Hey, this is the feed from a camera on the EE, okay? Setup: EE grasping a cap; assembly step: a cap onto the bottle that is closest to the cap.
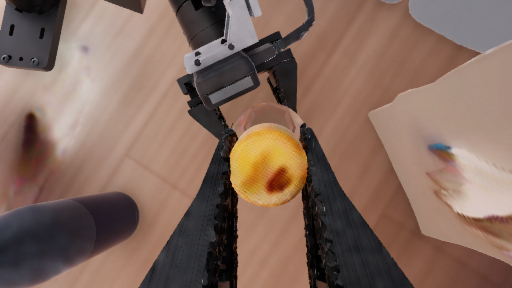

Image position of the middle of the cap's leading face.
(268, 157)
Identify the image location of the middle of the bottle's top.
(269, 127)
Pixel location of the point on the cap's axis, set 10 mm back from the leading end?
(267, 163)
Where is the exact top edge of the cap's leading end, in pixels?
(267, 122)
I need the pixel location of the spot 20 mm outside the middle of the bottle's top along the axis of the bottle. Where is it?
(269, 120)
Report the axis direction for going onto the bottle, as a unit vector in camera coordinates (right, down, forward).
[0.05, 0.08, 1.00]
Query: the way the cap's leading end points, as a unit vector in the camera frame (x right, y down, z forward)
[0.06, -0.22, 0.97]
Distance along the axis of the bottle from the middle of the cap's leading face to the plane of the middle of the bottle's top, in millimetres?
Unclear when looking along the axis: about 6 to 20 mm. A look from the side would help.
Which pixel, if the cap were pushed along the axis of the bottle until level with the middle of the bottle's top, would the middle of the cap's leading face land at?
(268, 157)
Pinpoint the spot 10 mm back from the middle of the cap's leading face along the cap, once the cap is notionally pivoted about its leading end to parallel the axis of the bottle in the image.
(268, 156)
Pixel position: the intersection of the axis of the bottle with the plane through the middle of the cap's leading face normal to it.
(269, 124)
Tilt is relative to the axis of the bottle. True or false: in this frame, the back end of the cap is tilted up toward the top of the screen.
False
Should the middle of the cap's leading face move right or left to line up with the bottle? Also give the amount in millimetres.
0.6 mm right
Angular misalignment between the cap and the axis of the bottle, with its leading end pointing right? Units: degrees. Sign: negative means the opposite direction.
1
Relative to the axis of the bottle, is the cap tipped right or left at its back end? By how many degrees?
1° left
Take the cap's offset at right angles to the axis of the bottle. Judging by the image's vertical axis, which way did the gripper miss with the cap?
Down
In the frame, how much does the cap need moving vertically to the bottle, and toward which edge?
15.4 mm, toward the top edge
